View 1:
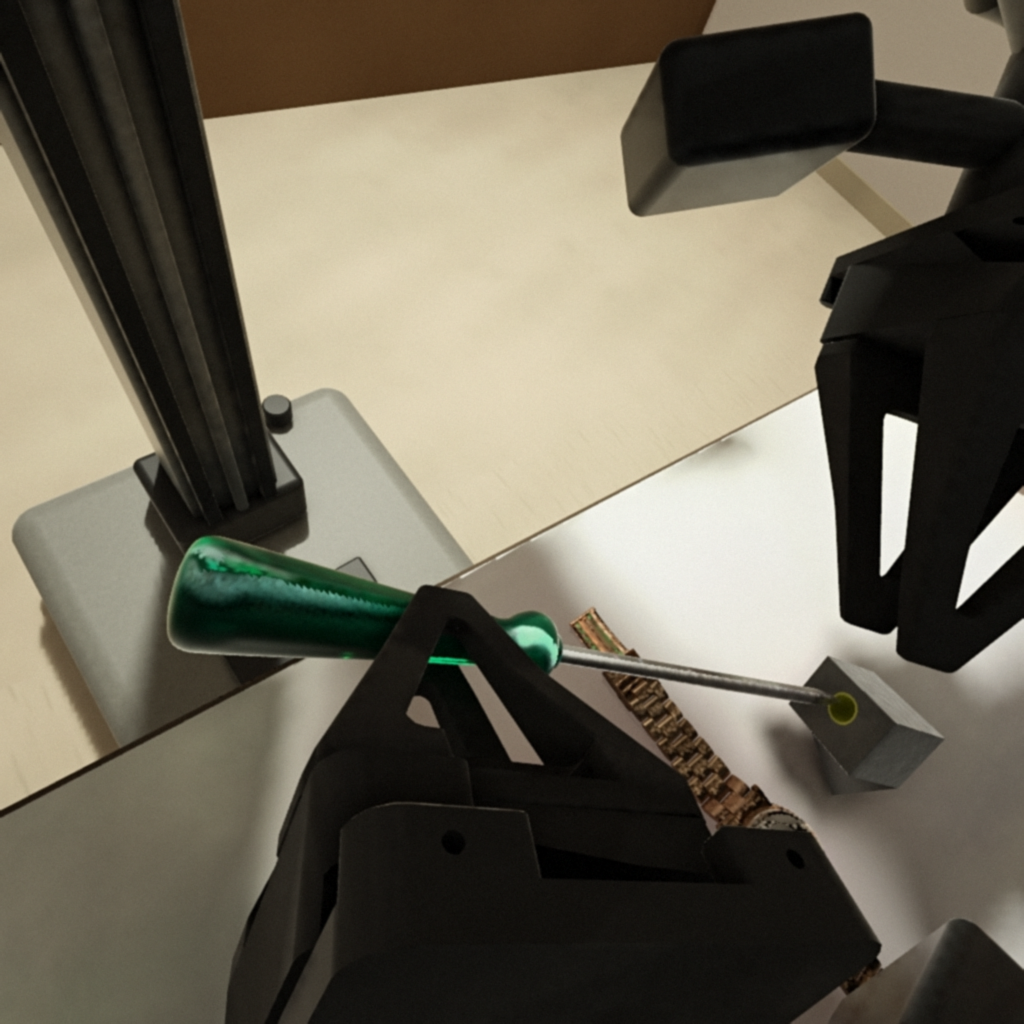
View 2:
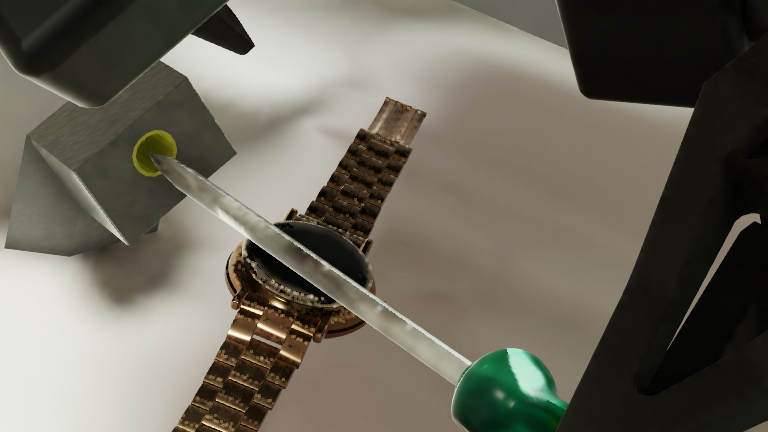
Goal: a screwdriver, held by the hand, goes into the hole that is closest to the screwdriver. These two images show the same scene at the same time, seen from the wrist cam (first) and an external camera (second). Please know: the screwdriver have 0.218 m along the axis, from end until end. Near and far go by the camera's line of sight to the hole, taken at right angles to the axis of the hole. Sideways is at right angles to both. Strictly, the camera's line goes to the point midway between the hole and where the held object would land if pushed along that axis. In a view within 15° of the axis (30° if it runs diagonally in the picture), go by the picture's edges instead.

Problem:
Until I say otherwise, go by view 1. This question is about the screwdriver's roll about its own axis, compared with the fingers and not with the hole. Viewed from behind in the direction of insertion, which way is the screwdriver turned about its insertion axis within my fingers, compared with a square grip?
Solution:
Anticlockwise
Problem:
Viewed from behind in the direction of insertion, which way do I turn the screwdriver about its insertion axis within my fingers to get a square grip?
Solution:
Clockwise
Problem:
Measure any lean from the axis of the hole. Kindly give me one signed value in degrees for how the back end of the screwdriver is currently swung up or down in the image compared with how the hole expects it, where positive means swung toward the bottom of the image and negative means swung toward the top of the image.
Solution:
+6°
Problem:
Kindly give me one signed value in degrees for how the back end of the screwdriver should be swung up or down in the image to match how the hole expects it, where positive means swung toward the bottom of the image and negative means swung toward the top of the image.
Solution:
-6°
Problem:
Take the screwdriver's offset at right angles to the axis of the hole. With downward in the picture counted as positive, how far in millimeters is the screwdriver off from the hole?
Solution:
-2.3 mm
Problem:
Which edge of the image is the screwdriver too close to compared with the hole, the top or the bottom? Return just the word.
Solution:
top
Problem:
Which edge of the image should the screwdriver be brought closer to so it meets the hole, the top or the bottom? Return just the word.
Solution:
bottom
